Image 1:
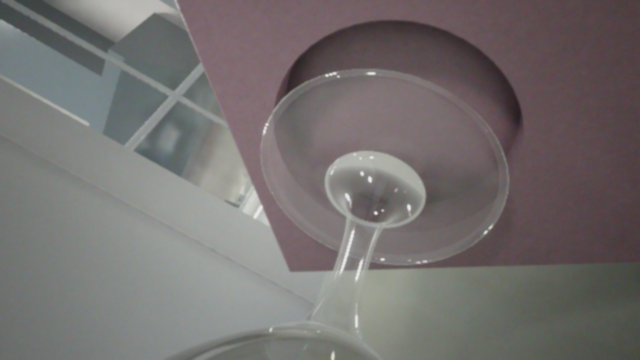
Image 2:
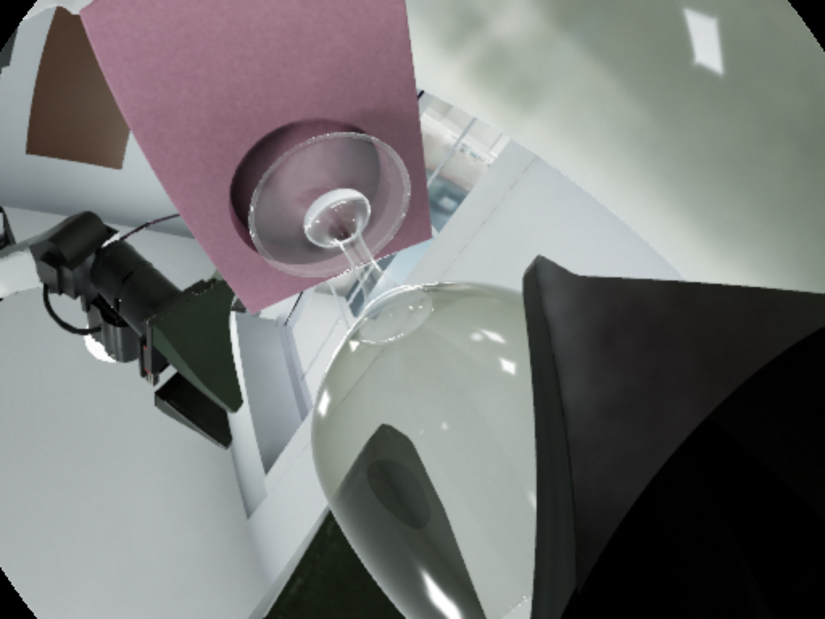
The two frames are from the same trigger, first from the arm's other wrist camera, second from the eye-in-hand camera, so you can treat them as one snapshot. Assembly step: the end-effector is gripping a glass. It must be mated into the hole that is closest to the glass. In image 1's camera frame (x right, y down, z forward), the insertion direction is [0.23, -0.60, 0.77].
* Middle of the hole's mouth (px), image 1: (392, 140)
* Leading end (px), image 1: (378, 176)
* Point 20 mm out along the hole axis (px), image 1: (379, 193)
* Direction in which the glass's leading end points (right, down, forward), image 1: [0.27, -0.64, 0.72]
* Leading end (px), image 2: (332, 210)
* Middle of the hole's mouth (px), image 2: (312, 198)
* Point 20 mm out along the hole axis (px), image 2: (325, 230)
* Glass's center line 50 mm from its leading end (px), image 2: (399, 323)
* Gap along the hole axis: 7.0 mm
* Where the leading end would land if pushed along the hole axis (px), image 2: (328, 201)
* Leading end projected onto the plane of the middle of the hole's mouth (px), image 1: (382, 158)
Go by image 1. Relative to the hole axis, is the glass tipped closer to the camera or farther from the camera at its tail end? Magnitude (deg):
Farther, 4°
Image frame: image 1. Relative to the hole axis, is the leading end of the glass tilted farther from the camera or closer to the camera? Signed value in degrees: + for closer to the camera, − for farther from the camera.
4
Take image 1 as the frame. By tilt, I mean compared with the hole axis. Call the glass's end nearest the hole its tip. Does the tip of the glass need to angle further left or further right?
Further left
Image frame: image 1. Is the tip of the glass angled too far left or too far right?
Too far right
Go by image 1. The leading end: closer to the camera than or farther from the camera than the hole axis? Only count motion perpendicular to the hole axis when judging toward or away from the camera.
Farther
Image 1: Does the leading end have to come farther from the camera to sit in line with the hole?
No
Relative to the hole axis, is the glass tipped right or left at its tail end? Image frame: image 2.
Right
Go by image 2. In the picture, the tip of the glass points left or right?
left
